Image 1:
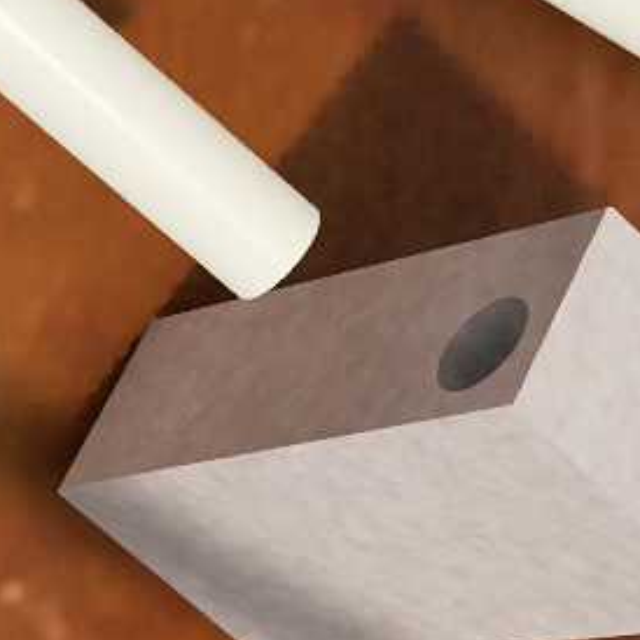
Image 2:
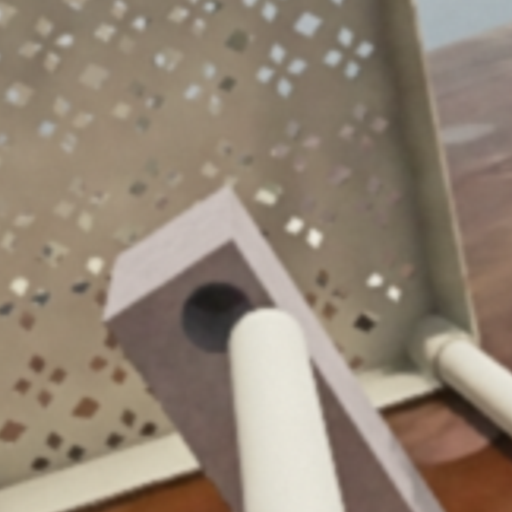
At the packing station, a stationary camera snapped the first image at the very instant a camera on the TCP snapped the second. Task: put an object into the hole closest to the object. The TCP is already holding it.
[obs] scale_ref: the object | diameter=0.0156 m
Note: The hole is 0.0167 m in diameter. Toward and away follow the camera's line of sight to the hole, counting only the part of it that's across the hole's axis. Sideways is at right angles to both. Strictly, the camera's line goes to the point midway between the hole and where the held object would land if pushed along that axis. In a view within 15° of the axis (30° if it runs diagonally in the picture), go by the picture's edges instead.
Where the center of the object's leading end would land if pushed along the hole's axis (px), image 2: [259, 291]
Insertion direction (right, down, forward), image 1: [0.67, 0.61, 0.43]
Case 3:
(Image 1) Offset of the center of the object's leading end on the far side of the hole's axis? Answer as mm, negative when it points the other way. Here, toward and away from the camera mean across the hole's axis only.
-6.0
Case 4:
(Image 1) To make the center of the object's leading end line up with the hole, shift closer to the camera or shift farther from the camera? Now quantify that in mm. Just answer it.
Farther, 6.0 mm
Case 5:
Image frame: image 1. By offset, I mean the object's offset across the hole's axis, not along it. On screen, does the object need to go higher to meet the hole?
Yes
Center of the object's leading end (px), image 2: [266, 344]
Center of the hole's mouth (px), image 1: [482, 343]
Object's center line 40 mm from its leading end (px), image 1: [58, 62]
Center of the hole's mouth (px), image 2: [217, 317]
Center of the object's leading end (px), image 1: [279, 254]
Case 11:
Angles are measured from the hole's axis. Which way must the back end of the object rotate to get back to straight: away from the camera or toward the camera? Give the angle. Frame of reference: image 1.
Toward the camera, 5°
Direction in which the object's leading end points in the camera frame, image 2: [-0.09, -0.16, 0.98]
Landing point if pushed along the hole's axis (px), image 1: [449, 408]
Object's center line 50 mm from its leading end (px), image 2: [287, 472]
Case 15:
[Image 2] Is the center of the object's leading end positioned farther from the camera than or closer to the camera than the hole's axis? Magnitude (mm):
Closer, 5.2 mm
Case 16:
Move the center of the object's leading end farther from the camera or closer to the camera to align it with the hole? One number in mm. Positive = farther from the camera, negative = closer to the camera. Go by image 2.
5.2
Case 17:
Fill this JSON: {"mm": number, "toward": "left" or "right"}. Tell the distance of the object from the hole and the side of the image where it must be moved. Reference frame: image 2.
{"mm": 10.2, "toward": "left"}
